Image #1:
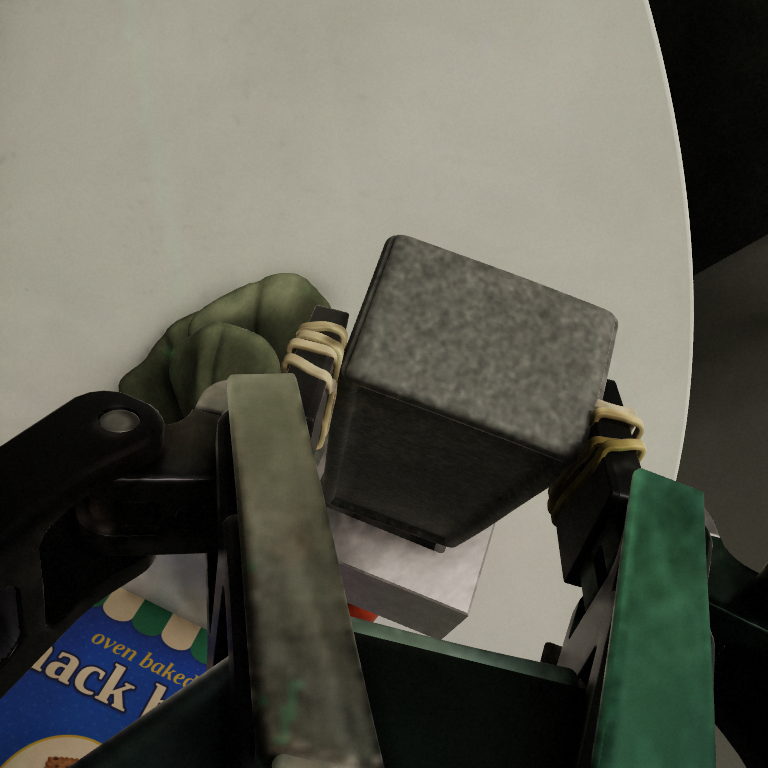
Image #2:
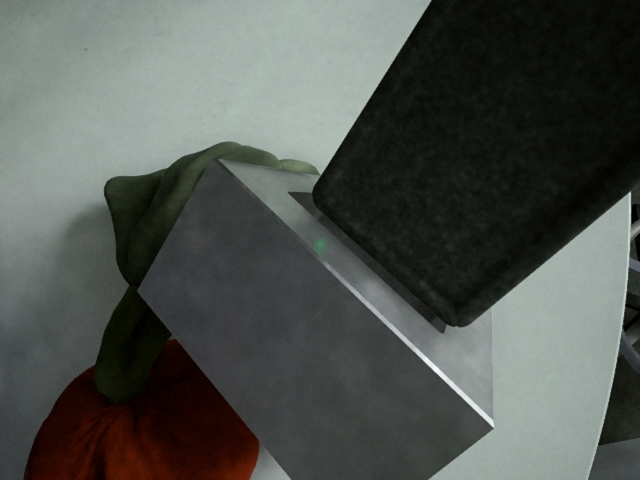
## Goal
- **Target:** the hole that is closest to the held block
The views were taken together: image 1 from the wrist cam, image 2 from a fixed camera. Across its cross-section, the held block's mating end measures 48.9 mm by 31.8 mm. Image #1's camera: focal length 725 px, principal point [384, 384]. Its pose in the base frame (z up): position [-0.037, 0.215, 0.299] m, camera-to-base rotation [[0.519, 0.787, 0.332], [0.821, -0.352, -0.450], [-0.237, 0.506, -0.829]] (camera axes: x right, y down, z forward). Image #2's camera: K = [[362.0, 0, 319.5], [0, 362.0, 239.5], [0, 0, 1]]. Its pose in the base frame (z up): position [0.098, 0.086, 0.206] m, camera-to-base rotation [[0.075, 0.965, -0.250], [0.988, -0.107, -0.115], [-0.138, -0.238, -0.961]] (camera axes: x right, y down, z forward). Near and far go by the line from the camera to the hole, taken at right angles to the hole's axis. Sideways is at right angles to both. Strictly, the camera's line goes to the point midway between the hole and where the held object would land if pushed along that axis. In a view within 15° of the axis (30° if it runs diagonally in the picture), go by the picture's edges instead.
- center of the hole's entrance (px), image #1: [389, 482]
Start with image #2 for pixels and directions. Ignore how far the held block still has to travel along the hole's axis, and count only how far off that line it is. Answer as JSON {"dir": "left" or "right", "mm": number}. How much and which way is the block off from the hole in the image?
{"dir": "right", "mm": 3.3}
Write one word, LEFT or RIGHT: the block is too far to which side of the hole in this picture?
RIGHT
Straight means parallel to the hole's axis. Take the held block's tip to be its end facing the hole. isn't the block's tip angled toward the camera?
no
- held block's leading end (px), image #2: [395, 246]
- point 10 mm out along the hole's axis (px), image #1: [394, 471]
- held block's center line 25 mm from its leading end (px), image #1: [410, 465]
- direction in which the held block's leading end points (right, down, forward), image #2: [-0.50, 0.71, 0.50]
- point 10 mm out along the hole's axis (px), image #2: [400, 221]
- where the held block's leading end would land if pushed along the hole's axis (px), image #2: [386, 257]
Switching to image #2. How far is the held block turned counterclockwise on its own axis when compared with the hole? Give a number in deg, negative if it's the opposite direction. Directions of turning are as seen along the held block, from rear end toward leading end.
2
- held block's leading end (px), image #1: [400, 482]
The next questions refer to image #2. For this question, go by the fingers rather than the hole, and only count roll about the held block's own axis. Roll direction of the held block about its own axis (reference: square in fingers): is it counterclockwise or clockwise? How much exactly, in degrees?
7 degrees clockwise
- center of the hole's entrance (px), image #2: [377, 249]
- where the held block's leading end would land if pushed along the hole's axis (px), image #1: [398, 486]
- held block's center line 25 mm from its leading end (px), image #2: [458, 173]
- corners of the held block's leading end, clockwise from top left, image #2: [307, 202], [357, 187], [470, 284], [450, 332]
